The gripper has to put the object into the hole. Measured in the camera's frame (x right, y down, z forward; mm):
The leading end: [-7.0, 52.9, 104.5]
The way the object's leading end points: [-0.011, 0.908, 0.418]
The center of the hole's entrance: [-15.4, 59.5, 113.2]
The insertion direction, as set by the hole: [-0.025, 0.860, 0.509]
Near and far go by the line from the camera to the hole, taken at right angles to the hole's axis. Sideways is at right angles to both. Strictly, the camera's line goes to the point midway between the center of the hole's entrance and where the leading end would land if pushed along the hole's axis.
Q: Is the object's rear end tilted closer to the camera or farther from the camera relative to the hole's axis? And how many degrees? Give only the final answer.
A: farther, 6.0 deg

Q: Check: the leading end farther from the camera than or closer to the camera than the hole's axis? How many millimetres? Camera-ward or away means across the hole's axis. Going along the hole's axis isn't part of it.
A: closer, 5.1 mm

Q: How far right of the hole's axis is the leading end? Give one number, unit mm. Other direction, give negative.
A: 7.5
